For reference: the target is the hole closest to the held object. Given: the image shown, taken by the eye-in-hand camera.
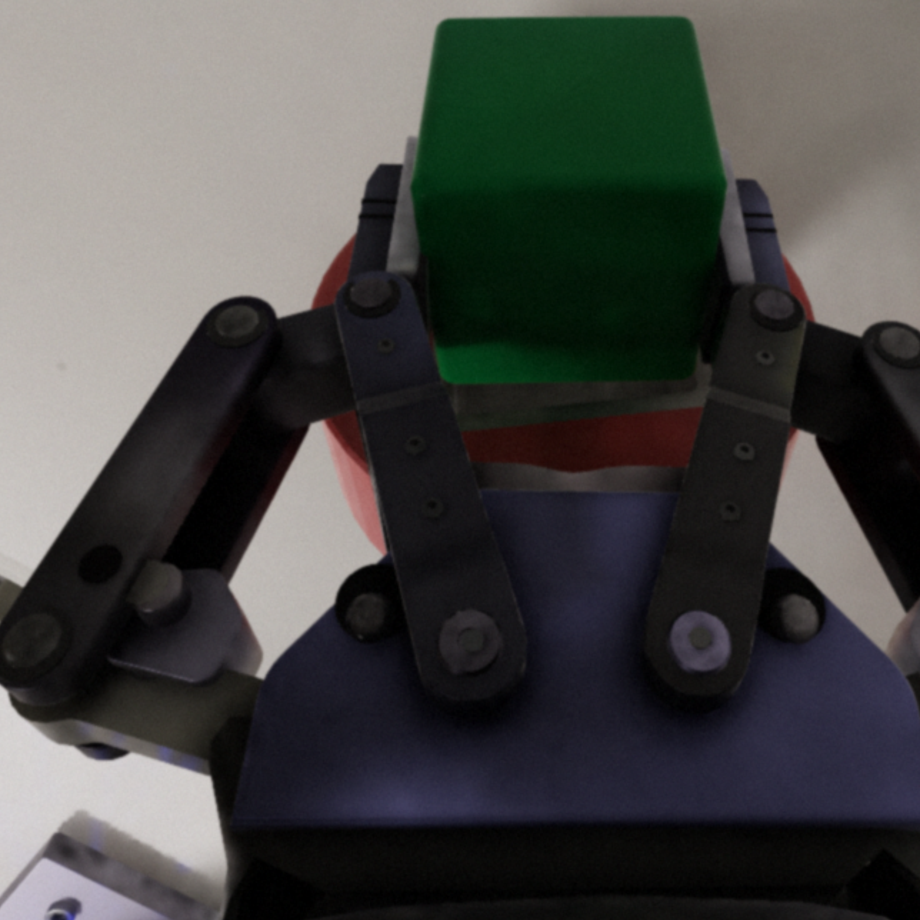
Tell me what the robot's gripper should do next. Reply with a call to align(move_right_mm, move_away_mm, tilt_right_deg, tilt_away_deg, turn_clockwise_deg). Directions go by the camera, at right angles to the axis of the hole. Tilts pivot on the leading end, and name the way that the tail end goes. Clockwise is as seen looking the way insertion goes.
align(-0.6, 4.4, 1, 1, -7)
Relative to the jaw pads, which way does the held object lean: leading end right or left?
right
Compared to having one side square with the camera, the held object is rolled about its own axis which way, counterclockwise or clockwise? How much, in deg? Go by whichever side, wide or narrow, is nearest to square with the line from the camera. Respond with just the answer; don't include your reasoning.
counterclockwise, 1°
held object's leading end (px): (566, 291)
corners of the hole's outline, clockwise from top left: (444, 241), (651, 225), (700, 391), (455, 415)
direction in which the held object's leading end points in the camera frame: [0.00, 0.69, 0.72]
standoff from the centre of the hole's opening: 10.8 mm
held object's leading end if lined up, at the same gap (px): (563, 276)
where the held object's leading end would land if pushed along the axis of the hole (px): (565, 325)
